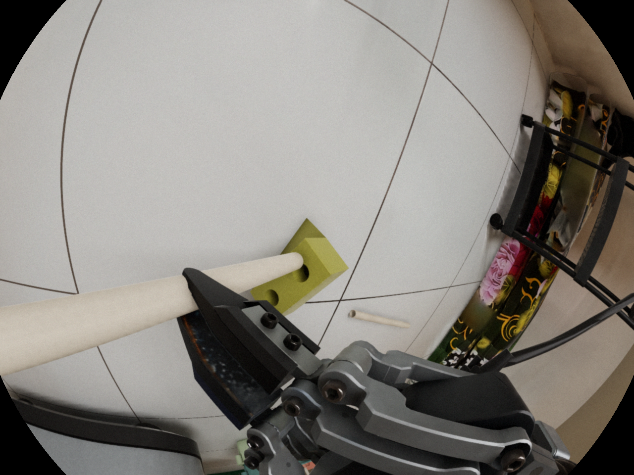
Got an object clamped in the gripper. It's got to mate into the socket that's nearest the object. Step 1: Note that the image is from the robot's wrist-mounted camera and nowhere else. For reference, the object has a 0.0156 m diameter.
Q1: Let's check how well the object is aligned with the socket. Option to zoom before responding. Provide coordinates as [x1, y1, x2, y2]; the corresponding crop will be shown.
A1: [240, 200, 340, 300]
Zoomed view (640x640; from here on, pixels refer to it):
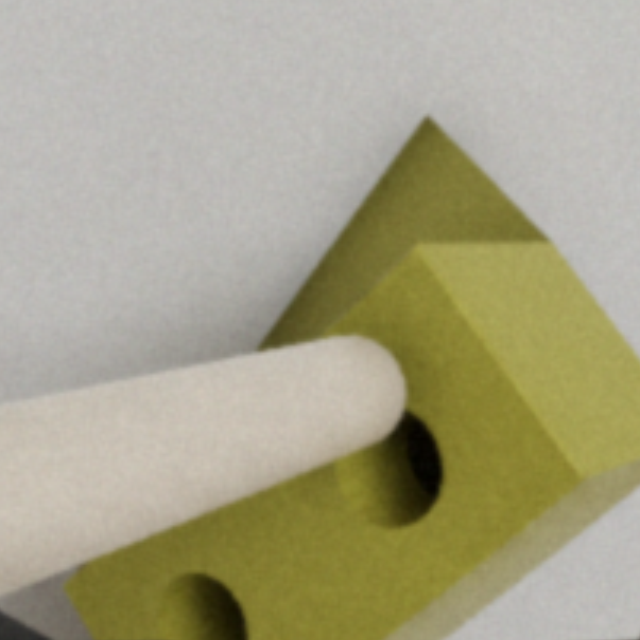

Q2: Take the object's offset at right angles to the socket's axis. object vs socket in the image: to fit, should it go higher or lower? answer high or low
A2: low

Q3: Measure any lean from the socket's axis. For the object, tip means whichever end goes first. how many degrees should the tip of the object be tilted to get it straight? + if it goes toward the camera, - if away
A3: +12°

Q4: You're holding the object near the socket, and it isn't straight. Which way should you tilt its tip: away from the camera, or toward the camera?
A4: toward

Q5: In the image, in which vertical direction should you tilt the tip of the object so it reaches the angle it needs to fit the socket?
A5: Down

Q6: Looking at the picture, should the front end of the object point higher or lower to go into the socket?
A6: lower

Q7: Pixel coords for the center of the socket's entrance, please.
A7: (387, 466)

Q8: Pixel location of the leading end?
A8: (351, 391)

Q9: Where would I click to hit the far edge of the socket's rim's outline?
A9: (336, 476)

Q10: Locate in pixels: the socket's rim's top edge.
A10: (374, 405)

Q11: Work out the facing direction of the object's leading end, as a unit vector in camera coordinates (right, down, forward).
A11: [0.26, -0.02, 0.96]

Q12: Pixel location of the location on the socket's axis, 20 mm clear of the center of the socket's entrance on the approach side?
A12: (306, 486)

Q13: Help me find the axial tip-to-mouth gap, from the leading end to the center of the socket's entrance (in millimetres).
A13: 4.5

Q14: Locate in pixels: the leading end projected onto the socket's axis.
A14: (370, 470)

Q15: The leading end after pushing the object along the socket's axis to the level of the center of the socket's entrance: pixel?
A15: (369, 388)
